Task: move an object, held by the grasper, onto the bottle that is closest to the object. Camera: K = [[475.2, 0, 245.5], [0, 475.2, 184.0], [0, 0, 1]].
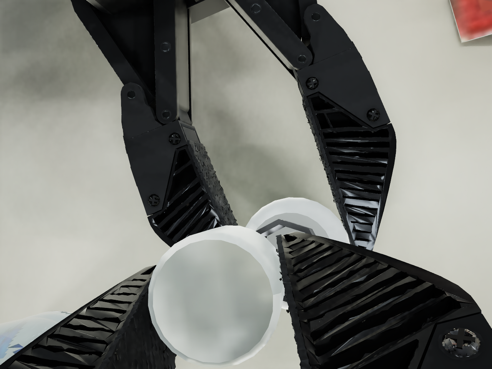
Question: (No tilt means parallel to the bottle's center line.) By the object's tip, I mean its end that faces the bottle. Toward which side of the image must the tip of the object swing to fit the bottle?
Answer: Right
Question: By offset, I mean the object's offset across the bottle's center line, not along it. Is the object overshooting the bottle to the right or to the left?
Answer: left
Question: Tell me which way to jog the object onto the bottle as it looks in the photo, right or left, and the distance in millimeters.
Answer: Right, 12 millimeters
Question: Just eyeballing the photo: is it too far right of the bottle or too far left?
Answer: It's too far left.
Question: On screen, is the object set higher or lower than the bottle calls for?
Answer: lower
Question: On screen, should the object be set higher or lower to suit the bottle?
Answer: higher
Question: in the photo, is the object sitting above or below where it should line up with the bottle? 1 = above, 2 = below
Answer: 2
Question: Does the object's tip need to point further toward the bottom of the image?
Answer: Yes
